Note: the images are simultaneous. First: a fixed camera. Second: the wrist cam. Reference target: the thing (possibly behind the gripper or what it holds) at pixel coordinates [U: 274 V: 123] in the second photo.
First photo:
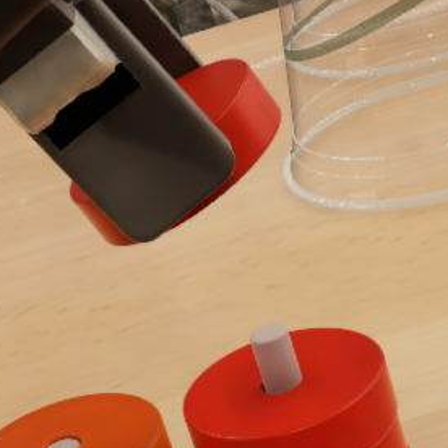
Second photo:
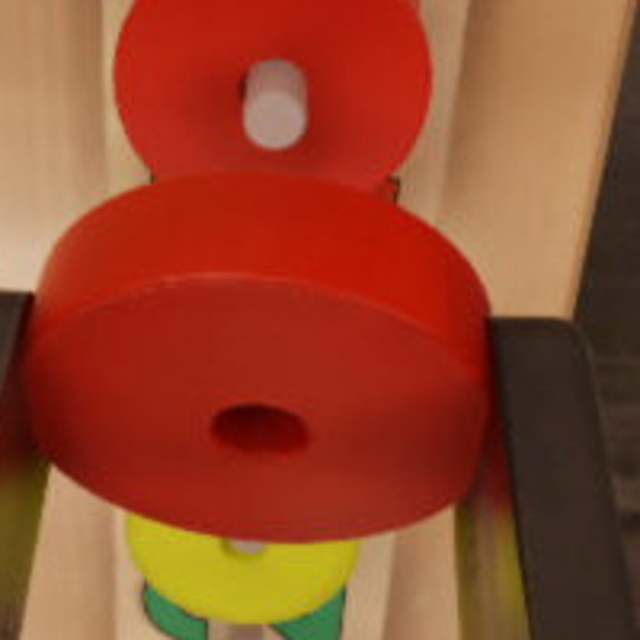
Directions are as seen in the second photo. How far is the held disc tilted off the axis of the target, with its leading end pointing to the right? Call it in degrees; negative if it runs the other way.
1

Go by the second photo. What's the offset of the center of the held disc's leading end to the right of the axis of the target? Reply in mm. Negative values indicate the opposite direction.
-0.2

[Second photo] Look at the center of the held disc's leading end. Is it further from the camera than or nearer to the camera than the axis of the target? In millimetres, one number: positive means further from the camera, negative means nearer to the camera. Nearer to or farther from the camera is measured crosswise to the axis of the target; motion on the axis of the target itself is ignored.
4.0

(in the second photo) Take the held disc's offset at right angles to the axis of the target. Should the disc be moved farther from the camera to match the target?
No

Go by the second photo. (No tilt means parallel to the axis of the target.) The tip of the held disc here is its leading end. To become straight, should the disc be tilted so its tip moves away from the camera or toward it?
It should be tilted so its tip moves away from the camera.

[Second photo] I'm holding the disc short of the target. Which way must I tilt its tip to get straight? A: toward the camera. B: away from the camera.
B
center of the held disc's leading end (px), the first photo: (192, 174)
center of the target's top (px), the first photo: (267, 332)
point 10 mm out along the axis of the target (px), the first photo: (251, 282)
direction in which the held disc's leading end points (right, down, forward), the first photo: [0.58, 0.75, 0.31]
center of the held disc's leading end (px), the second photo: (259, 323)
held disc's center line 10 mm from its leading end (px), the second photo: (250, 430)
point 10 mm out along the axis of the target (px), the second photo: (271, 163)
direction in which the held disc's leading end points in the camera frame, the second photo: [0.13, -0.70, 0.70]
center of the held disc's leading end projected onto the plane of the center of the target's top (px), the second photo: (270, 156)
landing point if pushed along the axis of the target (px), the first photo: (245, 338)
